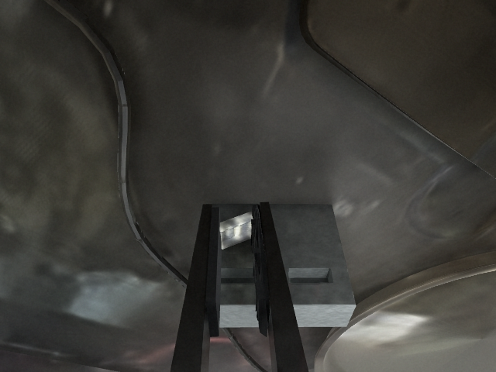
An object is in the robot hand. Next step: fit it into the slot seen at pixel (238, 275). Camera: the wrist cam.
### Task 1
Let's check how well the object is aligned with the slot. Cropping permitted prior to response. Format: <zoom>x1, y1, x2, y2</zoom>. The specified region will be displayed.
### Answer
<zoom>190, 200, 290, 300</zoom>
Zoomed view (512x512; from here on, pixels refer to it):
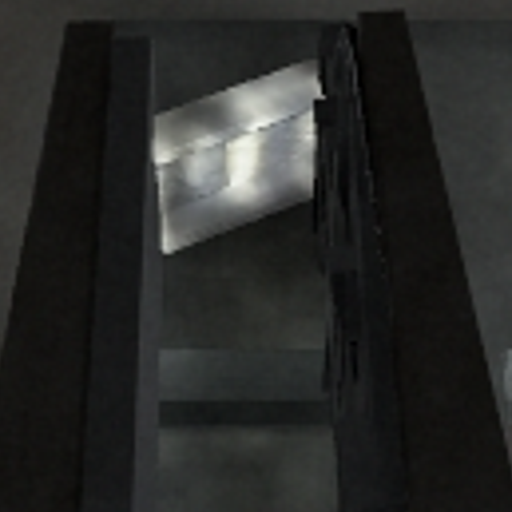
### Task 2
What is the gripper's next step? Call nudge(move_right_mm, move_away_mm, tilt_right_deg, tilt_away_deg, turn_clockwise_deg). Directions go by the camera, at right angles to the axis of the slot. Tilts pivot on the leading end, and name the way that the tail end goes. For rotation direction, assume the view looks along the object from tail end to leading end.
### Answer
nudge(0.7, -11.6, 2, 0, 25)
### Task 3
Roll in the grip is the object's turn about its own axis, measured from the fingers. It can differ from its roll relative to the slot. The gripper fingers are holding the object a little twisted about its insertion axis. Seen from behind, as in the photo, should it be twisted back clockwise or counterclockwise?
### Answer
Clockwise
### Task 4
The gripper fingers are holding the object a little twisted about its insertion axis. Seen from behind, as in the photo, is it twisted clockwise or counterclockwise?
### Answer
Counterclockwise
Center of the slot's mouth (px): [249, 387]
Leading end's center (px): [241, 206]
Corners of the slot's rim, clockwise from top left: [137, 349], [360, 349], [364, 427], [133, 428]
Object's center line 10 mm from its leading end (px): [238, 128]
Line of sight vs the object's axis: 38°
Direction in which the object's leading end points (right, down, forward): [0.01, 0.72, 0.69]
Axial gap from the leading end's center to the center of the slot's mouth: 0.0092 m
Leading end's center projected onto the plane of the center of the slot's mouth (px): [241, 271]
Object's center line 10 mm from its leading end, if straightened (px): [242, 129]
